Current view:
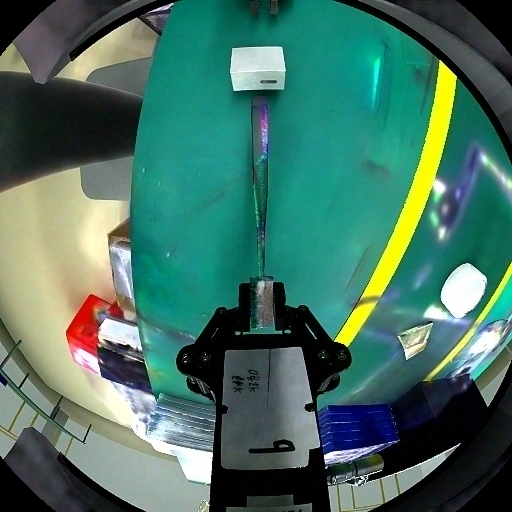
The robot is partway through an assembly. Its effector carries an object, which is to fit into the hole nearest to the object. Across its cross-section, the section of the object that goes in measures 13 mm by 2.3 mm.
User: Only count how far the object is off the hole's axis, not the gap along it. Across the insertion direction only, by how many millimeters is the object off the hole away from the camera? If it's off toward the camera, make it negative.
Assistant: -15 mm
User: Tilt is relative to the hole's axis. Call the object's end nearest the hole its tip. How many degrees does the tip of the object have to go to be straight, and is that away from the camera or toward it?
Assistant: 10°, away from the camera
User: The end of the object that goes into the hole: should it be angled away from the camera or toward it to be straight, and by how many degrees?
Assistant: Away from the camera, 10°
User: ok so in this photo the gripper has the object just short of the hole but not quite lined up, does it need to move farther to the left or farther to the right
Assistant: farther to the right
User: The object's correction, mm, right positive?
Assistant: 9 mm
